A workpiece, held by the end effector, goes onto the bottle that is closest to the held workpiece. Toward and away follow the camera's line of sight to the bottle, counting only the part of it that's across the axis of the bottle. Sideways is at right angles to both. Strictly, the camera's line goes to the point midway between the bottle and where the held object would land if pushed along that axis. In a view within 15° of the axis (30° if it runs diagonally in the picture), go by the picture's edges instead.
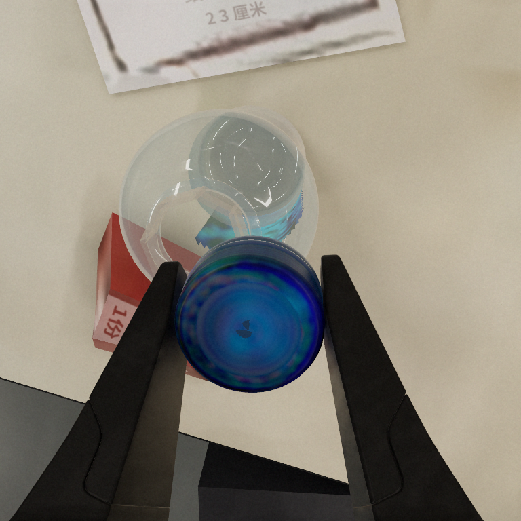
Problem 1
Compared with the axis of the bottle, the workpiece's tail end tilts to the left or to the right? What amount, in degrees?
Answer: 0°
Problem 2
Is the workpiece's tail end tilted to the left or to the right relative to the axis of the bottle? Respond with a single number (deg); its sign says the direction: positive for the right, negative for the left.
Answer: 0
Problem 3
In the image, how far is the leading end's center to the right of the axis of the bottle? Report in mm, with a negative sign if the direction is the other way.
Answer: 18.7
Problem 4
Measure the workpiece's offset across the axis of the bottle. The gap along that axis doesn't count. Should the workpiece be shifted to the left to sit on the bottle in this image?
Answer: Yes
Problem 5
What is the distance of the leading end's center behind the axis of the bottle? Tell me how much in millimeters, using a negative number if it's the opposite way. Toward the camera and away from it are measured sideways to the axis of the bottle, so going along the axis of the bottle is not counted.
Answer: 2.3
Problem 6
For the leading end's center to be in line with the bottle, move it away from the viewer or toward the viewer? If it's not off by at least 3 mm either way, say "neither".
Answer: neither
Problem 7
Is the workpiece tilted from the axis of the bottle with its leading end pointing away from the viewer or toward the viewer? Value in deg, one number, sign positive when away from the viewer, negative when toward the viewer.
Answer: 0
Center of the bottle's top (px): (193, 247)
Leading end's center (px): (253, 300)
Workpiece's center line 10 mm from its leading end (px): (250, 319)
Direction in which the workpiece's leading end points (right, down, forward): [0.06, -0.33, 0.94]
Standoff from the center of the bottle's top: 12.3 mm
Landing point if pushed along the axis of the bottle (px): (257, 281)
